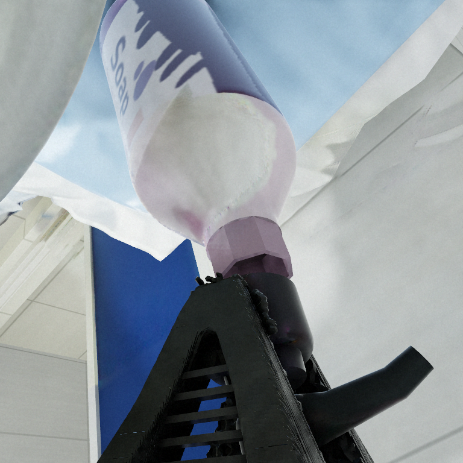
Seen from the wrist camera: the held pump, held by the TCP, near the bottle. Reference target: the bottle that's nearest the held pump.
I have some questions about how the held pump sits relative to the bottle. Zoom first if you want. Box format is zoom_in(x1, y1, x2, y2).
zoom_in(110, 210, 320, 420)
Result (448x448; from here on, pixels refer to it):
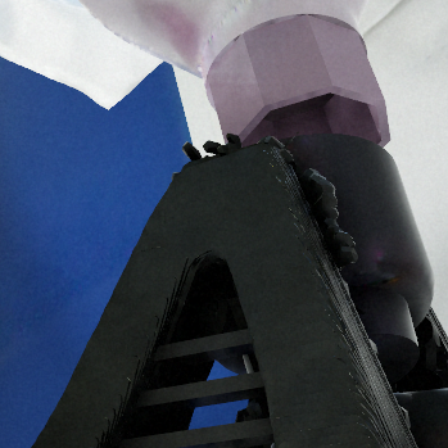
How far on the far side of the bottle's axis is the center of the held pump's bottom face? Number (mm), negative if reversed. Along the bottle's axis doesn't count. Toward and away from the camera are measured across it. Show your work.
Leading end at (288, 202), bottle at (310, 144)
Gap along the axis ≈ 11.2 mm
Pushed straight on, it lands at (269, 138)
Its miss has a component of 18.5 px to the near side
Scale that way ≈ 4.08 px/mm
Offset = 18.5 / 4.08 = 4.5 mm
=> -4.5
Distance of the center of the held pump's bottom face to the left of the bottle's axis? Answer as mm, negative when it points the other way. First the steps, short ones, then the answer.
Leading end at (288, 202), bottle at (310, 144)
Gap along the axis ≈ 11.2 mm
Pushed straight on, it lands at (269, 138)
Its miss has a component of 37.8 px left
Scale that way ≈ 6.94 px/mm
Offset = 37.8 / 6.94 = 5.4 mm
=> 5.4
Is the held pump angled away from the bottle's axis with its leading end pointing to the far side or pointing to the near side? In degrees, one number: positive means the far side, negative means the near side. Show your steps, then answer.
If it were straight, the held pump would be seen about 57° from end-on
It's seen about 60° from end-on
Its tail end leans 60 - 57 = 3° to the far side, so its leading end points to the near side
=> -3
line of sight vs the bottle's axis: 55°
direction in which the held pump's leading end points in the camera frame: [-0.22, -0.74, 0.63]
